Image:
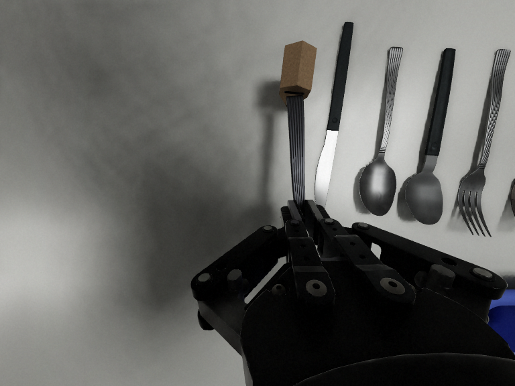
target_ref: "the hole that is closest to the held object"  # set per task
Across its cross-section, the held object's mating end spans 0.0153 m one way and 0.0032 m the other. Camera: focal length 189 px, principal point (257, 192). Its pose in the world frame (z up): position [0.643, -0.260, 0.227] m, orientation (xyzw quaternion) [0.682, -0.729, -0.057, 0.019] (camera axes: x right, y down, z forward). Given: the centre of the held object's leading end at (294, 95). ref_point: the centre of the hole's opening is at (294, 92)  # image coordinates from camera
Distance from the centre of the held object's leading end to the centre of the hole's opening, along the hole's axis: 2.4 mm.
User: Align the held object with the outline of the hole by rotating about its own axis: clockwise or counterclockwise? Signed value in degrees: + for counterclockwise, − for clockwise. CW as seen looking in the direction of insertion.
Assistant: -1
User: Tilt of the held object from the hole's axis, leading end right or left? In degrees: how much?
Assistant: left, 9 degrees
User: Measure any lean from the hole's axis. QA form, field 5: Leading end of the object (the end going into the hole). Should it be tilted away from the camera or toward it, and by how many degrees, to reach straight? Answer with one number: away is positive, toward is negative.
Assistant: -9°
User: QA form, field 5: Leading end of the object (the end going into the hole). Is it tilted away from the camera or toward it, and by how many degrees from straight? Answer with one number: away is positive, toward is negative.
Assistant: 9°
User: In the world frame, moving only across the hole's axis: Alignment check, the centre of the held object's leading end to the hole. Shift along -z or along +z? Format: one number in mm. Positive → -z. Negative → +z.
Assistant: 0.4
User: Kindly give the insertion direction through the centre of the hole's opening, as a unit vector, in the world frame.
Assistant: [0.98, -0.18, 0.00]
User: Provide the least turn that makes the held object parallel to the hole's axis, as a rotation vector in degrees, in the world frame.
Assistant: [-2, -10, -8]
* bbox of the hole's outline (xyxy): [284, 91, 303, 94]
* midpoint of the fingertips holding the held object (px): (299, 210)
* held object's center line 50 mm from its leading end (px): (296, 150)
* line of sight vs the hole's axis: 68 degrees
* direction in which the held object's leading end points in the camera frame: [-0.03, -1.00, 0.06]
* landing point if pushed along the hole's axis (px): (294, 92)
